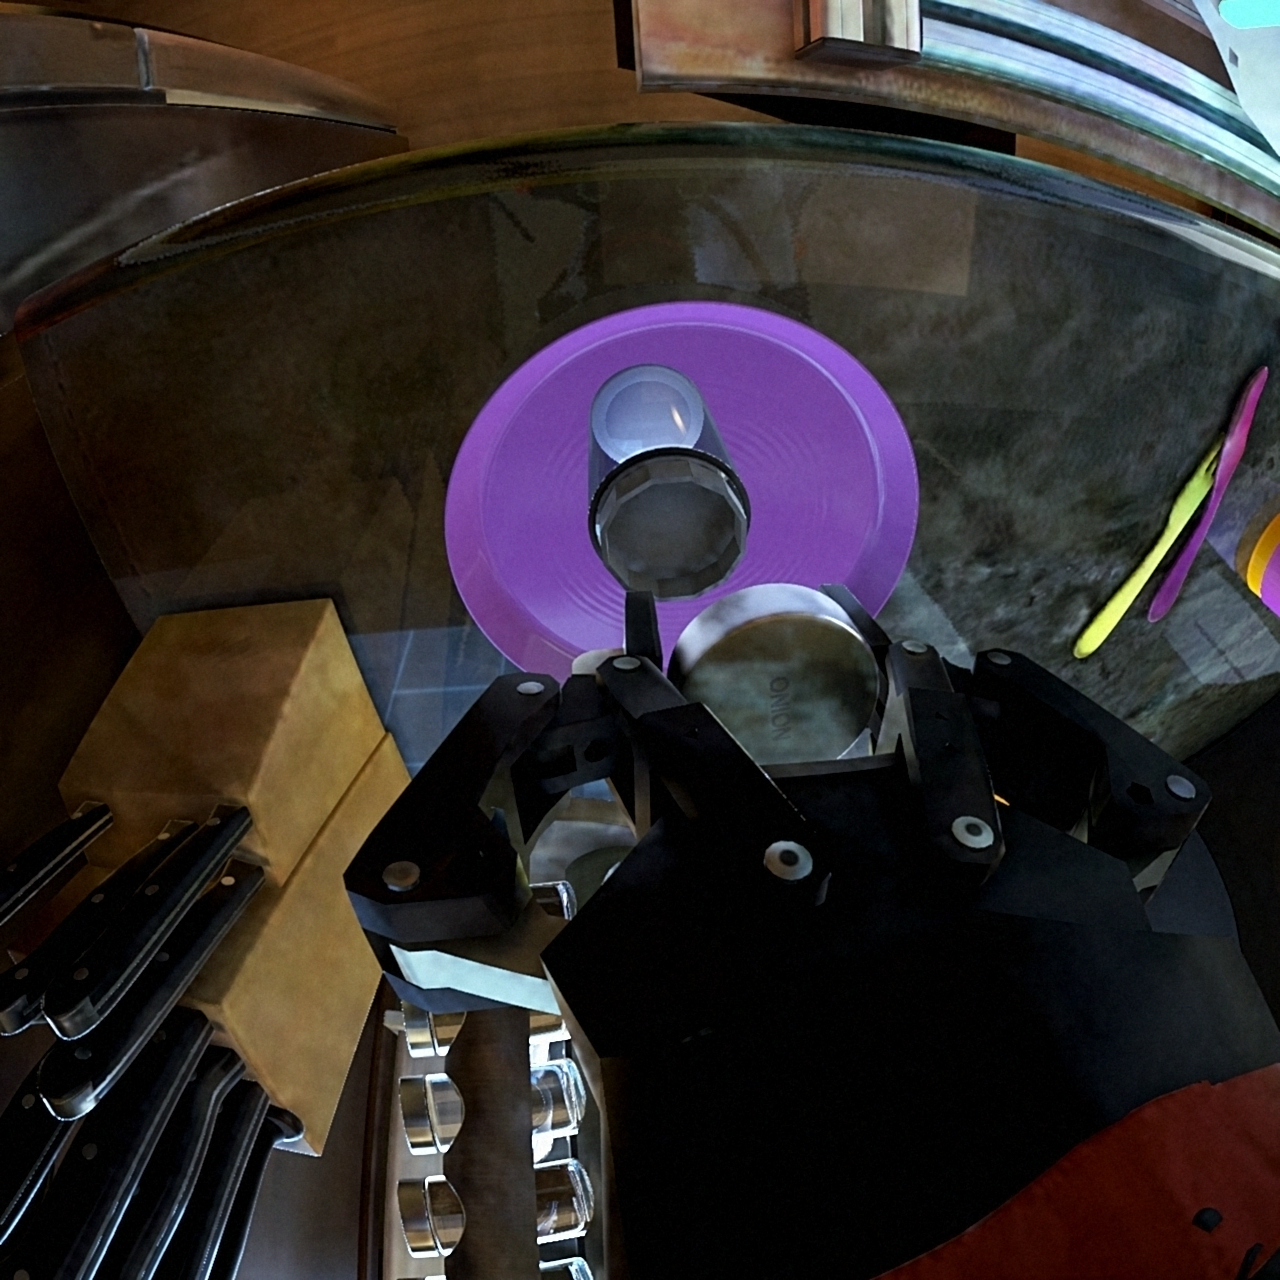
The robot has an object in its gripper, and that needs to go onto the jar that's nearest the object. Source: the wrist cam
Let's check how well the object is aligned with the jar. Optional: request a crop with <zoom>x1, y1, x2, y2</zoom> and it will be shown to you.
<zoom>510, 350, 980, 820</zoom>
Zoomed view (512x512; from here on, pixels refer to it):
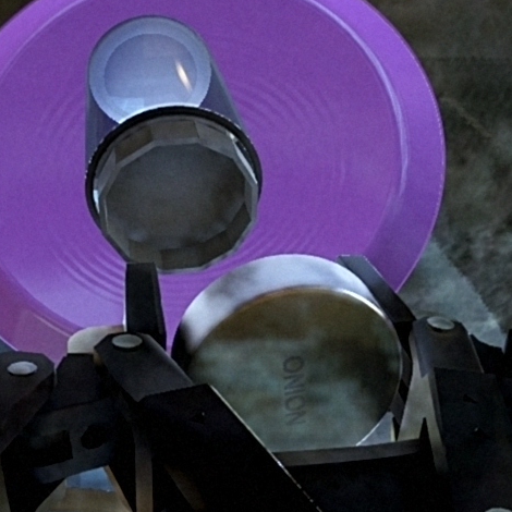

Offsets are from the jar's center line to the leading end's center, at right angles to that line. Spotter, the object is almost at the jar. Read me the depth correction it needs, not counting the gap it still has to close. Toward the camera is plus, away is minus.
+13.8 mm

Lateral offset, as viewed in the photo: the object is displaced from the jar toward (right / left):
Right

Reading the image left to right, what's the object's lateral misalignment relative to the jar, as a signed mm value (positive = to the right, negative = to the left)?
+12.8 mm

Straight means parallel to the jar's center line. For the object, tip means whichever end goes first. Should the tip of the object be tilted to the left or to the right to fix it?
The tip should be tilted to the right.

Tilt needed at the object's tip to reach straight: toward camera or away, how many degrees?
Toward, 10°

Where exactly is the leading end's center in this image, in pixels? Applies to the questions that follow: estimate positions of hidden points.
x=278, y=353

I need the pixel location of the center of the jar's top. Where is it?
x=179, y=210

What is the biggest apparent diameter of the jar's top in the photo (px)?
162

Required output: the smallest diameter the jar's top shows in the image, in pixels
136

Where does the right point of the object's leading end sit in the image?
x=380, y=323

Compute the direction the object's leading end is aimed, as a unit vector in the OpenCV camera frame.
[-0.06, -0.50, 0.87]

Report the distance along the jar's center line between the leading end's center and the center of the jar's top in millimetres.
38.4 mm

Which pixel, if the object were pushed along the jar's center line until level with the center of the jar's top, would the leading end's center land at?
x=244, y=243
